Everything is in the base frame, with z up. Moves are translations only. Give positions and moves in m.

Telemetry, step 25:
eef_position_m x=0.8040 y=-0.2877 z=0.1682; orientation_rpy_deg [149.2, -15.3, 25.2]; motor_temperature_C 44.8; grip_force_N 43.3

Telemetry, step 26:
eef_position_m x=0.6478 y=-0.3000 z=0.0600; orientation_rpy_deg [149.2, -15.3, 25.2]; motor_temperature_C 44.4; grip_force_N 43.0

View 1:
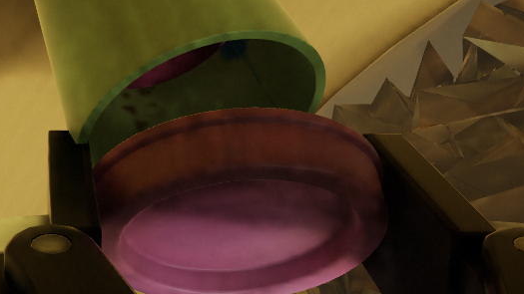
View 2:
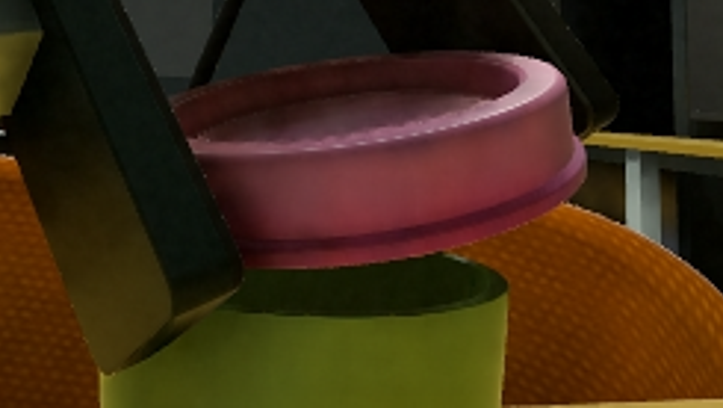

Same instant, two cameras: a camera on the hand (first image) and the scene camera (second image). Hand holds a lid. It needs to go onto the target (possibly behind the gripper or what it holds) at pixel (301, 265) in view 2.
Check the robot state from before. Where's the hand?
x=0.6478 y=-0.3000 z=0.0600
